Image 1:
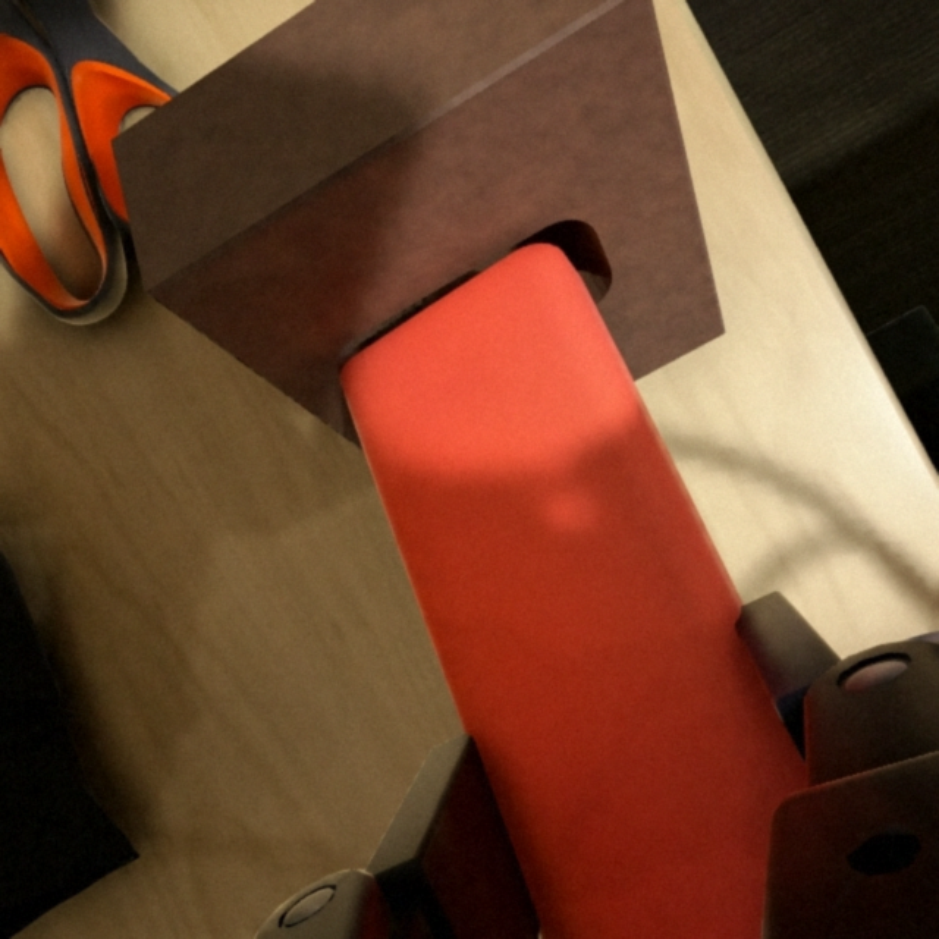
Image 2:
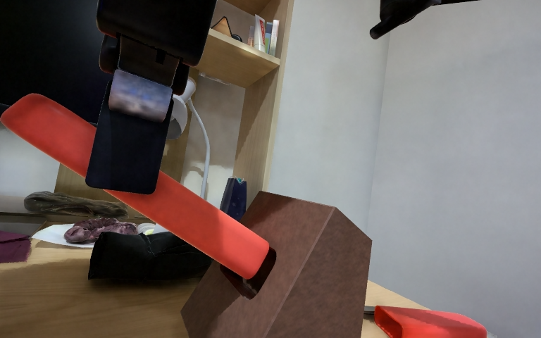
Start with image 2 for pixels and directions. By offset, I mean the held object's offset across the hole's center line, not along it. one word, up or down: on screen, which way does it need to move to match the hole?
down
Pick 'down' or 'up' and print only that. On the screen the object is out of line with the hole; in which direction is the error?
up
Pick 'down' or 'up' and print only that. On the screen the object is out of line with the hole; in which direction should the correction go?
down
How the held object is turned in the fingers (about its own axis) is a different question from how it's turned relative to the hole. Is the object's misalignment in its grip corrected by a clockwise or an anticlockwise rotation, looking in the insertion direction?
Clockwise
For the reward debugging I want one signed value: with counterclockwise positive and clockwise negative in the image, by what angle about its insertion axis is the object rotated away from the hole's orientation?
6°
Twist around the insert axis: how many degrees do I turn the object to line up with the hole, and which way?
6°, clockwise
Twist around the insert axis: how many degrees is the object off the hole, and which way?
6°, counterclockwise
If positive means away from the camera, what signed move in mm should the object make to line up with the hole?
-3 mm
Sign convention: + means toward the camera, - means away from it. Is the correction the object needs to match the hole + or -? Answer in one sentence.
The correction is +.
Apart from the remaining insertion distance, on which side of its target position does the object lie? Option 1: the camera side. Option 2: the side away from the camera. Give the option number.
2
